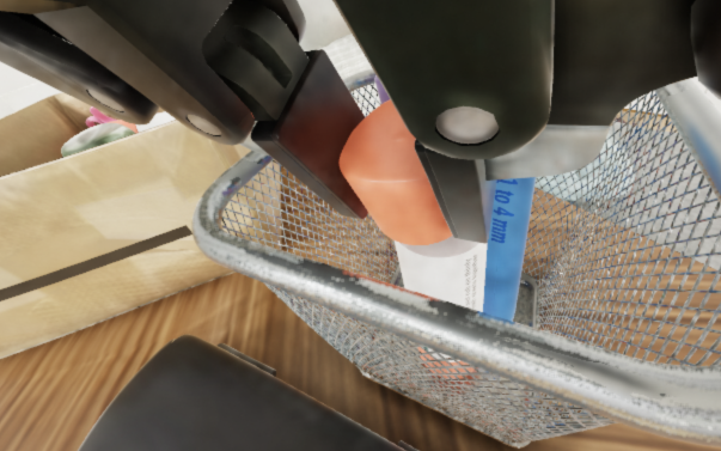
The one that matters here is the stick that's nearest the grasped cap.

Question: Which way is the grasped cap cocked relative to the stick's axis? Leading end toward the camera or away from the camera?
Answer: away
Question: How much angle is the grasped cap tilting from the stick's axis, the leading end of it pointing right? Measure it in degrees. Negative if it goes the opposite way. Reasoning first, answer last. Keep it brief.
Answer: Leading end at [420, 198]
20 mm back along its center line: [403, 149]
If it were straight, that would be at [412, 133]
The difference has a component of 9.6 px left
At about 4.48 px/mm, that's 9.6 / 4.48 = 2.1 mm
Its top leans asin(2.1 / 20) = 6° that way, so its leading end points right
=> 6
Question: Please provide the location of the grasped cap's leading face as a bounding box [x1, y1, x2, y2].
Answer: [371, 158, 475, 246]
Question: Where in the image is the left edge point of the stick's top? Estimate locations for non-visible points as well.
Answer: [390, 222]
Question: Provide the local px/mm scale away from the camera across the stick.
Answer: 2.6
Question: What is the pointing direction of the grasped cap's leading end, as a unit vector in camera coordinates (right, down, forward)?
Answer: [0.33, 0.58, 0.75]
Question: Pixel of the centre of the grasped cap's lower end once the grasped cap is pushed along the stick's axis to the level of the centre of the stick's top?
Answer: [422, 217]
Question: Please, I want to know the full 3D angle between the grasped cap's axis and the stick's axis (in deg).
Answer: 17°
